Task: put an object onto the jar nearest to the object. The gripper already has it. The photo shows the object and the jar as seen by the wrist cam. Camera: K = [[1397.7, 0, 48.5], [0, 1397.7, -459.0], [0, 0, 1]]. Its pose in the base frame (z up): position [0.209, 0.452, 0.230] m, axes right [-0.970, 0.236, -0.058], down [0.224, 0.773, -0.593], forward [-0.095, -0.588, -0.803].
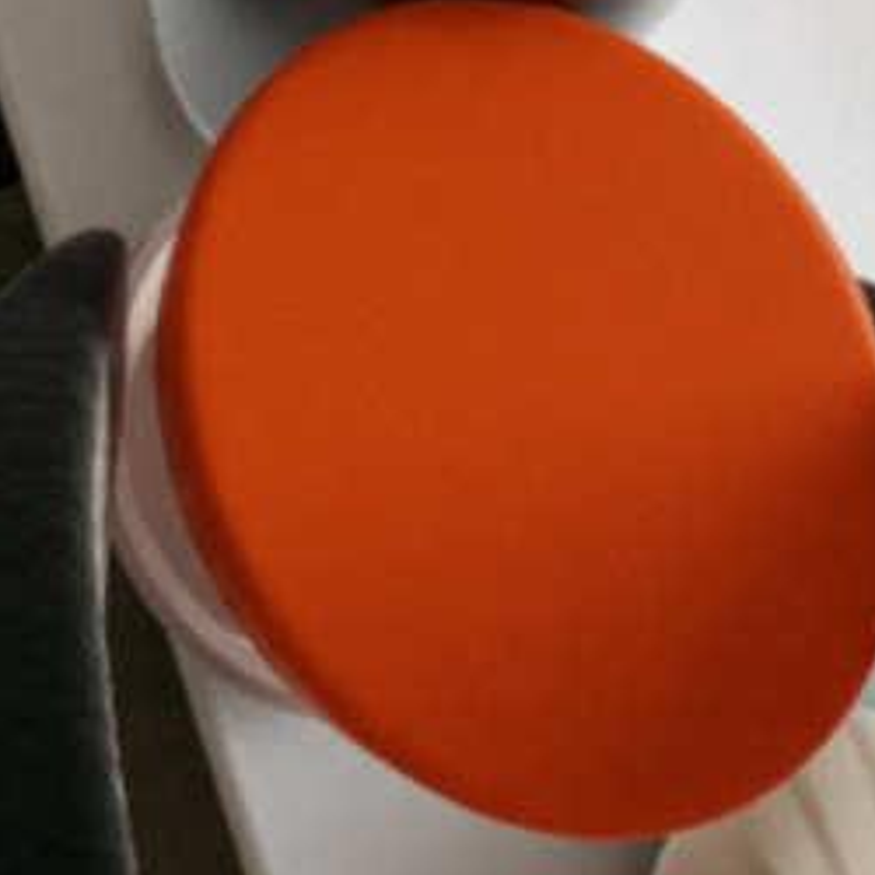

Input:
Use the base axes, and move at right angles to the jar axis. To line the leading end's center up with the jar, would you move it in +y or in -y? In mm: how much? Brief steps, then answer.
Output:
Move right ≈ -8.1 mm, along [-0.97, 0.24, 0.00]
Move down in the image ≈ -1.2 mm, along [0.24, 0.97, 0.00]
y: -8.1 × 0.24 + -1.2 × 0.97 = -3.1 mm
=> 3.1 mm -y
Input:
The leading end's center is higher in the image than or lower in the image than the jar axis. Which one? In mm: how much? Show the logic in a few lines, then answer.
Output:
Leading end at (474, 376), jar at (334, 402)
Gap along the axis ≈ 35.9 mm
Pushed straight on, it lands at (411, 415)
Its miss has a component of 12.9 px down in the image
Scale that way ≈ 11.06 px/mm
Offset = 12.9 / 11.06 = 1.2 mm
=> 1.2 mm lower
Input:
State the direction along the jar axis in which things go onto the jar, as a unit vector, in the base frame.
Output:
[0.00, 0.00, -1.00]
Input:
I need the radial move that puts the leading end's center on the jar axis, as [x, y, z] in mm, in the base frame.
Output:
[7.5, -3.0, 0.0]
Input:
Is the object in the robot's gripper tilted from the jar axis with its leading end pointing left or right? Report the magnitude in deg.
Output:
3° left
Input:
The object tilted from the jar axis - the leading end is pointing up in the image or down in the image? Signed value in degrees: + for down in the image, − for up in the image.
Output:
0
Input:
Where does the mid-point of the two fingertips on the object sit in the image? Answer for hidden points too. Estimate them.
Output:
(433, 321)
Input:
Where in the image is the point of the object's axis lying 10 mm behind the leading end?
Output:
(505, 363)
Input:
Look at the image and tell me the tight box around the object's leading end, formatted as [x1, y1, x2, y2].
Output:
[154, 49, 811, 806]
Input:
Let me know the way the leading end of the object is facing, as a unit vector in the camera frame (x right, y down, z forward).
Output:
[0.00, 0.59, 0.81]
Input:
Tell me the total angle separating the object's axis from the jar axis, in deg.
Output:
3
